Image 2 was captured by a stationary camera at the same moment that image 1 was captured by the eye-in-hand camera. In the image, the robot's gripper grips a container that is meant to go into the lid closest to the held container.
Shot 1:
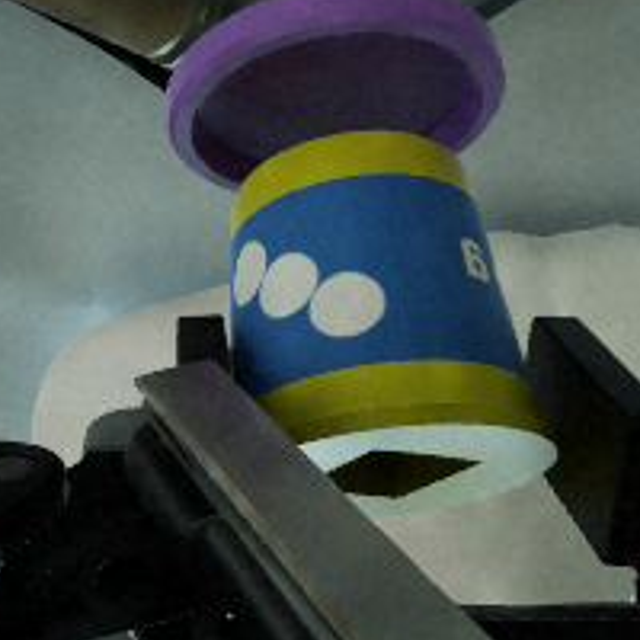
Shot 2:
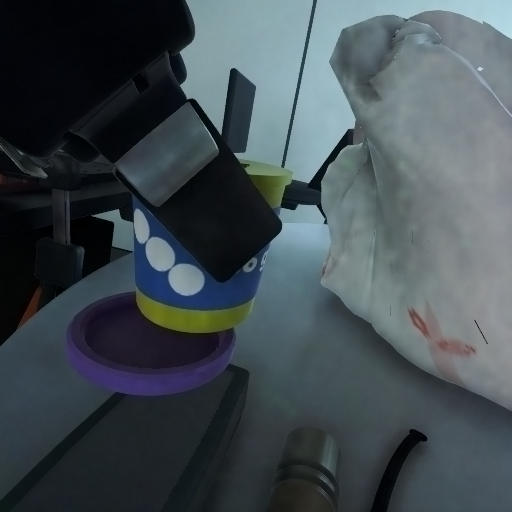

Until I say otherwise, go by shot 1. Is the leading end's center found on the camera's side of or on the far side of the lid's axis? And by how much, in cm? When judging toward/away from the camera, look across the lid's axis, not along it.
far side, 1.3 cm

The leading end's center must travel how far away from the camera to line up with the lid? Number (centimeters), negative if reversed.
-1.3

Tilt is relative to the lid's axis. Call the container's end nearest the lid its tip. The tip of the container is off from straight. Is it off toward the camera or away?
away

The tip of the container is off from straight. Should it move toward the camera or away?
toward
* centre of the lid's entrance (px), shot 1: [334, 122]
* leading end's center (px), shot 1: [347, 194]
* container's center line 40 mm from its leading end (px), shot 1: [380, 429]
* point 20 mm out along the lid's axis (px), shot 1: [349, 239]
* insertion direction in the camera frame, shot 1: [-0.06, -0.92, 0.38]
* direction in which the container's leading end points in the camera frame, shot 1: [-0.06, -0.91, 0.42]
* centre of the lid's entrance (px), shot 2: [156, 324]
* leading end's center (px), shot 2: [195, 303]
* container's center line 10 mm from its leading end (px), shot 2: [197, 276]
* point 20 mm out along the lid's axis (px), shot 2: [161, 267]
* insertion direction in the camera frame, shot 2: [-0.17, 0.93, 0.32]
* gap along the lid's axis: 0.6 cm
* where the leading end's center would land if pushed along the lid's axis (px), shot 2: [193, 318]
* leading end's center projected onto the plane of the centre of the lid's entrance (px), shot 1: [343, 163]

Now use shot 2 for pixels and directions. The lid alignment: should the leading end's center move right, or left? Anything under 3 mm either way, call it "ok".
left

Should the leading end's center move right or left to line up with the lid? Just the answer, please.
left
